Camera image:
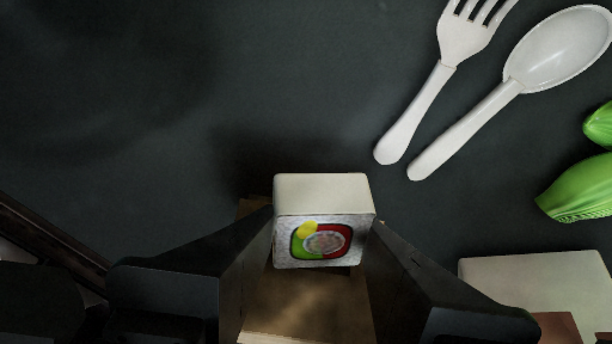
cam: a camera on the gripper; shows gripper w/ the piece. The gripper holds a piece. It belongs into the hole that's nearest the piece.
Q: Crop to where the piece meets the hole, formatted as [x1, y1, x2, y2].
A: [250, 150, 410, 310]
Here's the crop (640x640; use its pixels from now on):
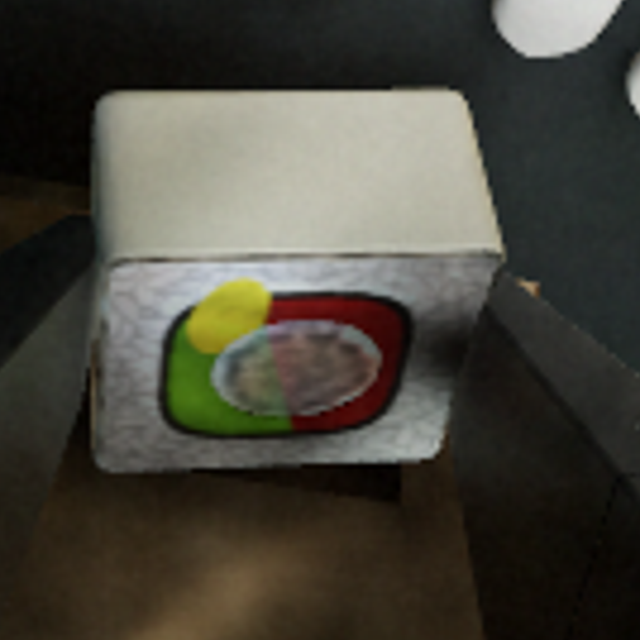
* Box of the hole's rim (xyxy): [87, 264, 446, 510]
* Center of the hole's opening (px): (272, 383)
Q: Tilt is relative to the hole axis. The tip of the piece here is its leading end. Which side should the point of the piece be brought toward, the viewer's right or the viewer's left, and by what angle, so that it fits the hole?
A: The viewer's left, 6°
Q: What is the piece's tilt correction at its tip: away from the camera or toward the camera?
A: The tip needs 12° away from the camera.
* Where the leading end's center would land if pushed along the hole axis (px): (251, 398)
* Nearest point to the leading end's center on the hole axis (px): (278, 368)
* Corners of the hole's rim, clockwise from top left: (120, 264), (446, 316), (434, 510), (87, 455)
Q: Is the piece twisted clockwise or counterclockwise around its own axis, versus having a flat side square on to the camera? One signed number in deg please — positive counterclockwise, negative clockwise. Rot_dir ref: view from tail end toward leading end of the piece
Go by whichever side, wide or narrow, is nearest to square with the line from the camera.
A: 13
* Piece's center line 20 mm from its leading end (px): (274, 272)
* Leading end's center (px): (257, 383)
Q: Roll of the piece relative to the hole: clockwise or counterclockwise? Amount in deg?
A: 11 deg counterclockwise
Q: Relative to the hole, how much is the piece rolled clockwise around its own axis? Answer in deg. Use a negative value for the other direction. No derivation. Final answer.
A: -11
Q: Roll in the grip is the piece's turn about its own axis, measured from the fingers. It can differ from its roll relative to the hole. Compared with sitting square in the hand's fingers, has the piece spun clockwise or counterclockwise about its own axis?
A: Counterclockwise
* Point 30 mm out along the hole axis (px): (313, 276)
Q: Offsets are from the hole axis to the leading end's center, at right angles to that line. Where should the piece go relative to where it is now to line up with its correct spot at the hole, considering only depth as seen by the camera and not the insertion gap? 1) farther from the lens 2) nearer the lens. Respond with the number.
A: 1
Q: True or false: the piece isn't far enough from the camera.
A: True
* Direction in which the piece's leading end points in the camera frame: [-0.07, 0.69, 0.72]
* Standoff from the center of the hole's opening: 0.49 cm
